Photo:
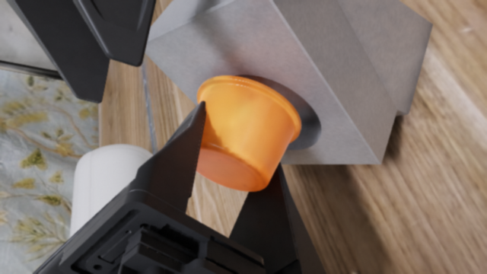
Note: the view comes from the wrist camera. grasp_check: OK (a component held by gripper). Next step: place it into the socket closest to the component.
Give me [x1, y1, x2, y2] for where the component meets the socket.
[140, 0, 350, 210]
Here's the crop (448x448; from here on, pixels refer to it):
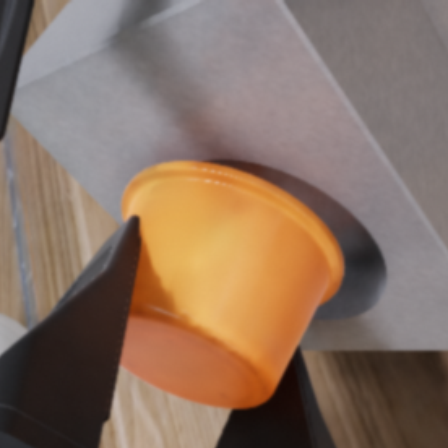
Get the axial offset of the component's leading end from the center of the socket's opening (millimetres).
4.2 mm
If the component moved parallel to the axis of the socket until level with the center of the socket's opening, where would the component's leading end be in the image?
[237, 229]
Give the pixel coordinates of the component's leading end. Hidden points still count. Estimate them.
[231, 240]
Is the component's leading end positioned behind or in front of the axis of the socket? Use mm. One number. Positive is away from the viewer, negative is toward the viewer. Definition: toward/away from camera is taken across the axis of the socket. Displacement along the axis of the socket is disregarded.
-0.5
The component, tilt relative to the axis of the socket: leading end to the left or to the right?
Left
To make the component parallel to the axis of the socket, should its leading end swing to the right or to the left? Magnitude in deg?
Right, 5 deg
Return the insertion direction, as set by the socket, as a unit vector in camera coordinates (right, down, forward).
[0.42, -0.78, 0.47]
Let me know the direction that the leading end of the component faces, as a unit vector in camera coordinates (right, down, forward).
[0.34, -0.82, 0.46]
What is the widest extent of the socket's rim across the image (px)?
243 px
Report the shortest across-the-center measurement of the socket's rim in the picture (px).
131 px
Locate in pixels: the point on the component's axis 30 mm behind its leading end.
[190, 335]
